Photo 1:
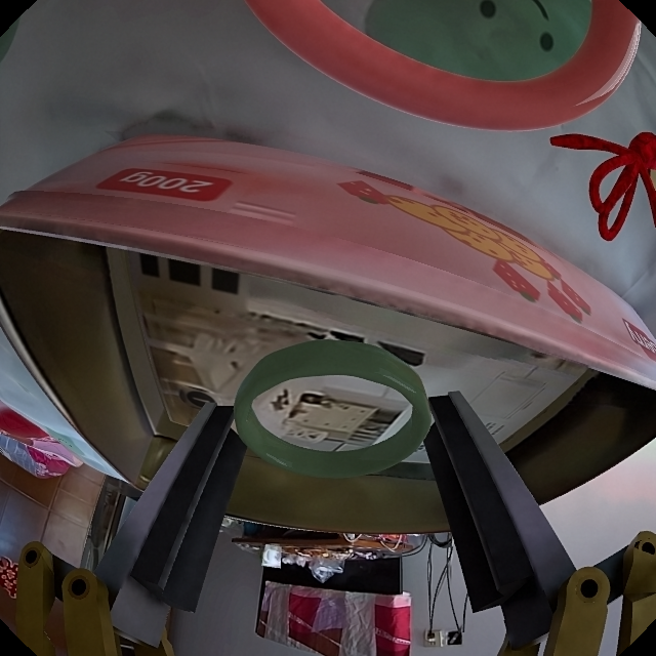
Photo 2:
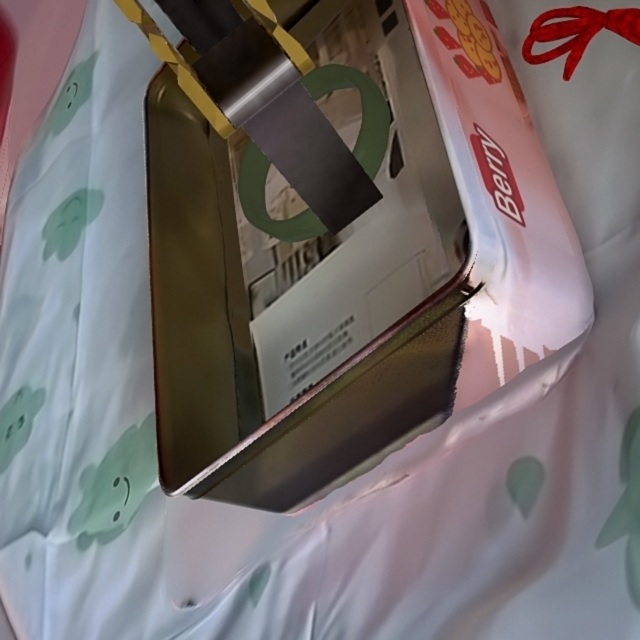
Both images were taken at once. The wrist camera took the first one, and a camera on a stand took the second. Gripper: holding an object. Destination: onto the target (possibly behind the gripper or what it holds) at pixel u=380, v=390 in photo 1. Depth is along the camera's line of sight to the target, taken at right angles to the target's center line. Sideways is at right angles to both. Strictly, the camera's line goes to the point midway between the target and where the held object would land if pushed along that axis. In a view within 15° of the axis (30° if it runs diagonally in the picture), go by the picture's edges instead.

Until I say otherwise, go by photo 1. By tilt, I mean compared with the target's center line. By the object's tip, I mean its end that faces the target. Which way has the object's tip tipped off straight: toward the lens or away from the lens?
Away from the lens, by 6.8°.

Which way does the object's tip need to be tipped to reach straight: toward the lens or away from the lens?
Toward the lens, by 6.8°.

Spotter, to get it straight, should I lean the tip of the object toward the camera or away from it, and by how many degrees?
Toward the camera, 6.8°

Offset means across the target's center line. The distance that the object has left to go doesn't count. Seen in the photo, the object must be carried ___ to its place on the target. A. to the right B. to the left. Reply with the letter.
A

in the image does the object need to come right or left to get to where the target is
right

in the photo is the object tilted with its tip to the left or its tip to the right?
left
